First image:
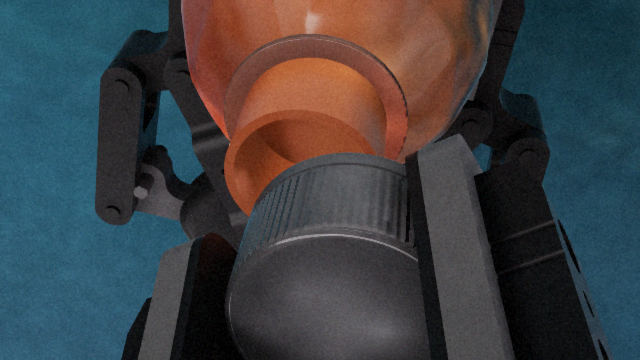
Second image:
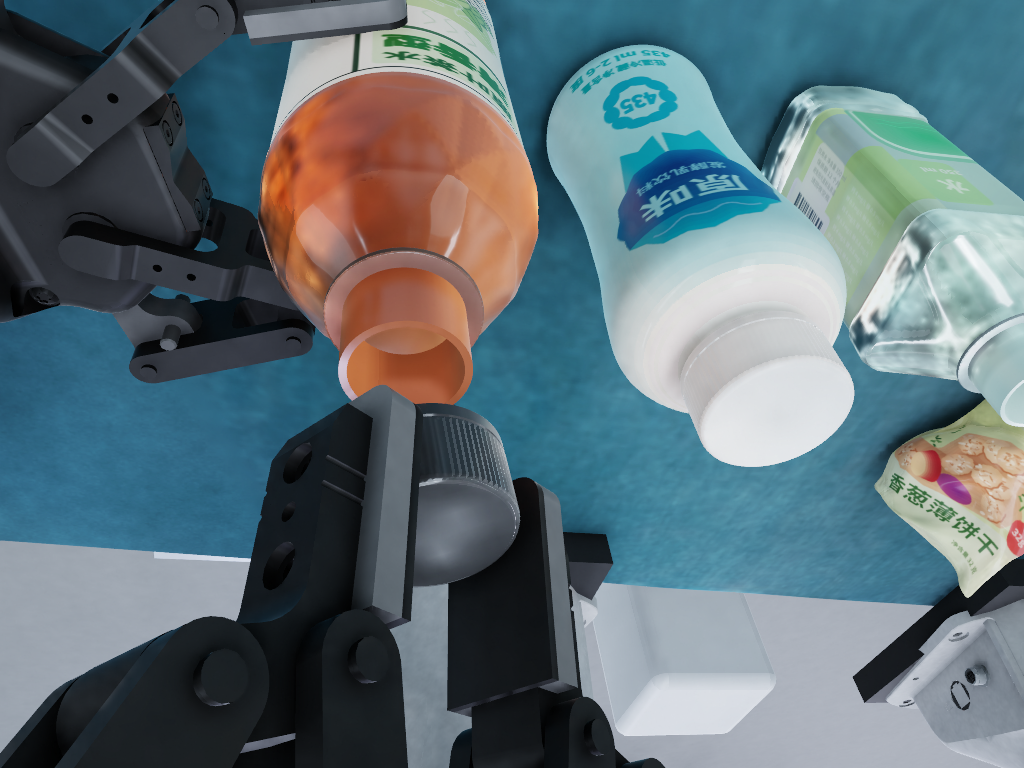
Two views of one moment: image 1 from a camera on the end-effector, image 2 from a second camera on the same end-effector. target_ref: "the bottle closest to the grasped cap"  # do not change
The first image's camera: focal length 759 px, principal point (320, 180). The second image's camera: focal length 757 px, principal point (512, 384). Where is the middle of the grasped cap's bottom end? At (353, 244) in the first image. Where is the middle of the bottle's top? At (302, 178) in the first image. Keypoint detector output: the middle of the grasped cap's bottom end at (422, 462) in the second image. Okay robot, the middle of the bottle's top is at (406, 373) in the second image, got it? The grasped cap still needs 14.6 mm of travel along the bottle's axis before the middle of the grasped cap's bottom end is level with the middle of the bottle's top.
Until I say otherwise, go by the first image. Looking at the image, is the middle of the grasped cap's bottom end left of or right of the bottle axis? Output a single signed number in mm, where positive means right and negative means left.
+9
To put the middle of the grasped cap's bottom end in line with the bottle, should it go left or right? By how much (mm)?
9 mm left
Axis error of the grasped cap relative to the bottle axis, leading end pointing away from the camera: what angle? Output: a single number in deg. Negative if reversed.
+4.7
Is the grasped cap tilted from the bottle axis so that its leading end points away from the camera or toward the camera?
away
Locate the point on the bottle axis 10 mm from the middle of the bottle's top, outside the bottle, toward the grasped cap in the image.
(294, 218)
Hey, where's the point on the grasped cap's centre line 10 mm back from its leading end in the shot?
(347, 290)
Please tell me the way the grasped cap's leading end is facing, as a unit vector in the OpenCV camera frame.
[0.11, -0.53, 0.84]
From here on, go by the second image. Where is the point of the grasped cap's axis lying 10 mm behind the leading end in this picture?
(428, 505)
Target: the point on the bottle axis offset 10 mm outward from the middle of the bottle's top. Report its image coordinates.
(407, 411)
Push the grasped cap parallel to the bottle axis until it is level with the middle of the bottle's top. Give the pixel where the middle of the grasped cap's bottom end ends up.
(419, 405)
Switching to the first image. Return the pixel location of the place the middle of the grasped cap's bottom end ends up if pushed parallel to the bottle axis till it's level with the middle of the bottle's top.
(359, 182)
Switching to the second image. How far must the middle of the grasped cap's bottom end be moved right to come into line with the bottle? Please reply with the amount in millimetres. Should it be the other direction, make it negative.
-2
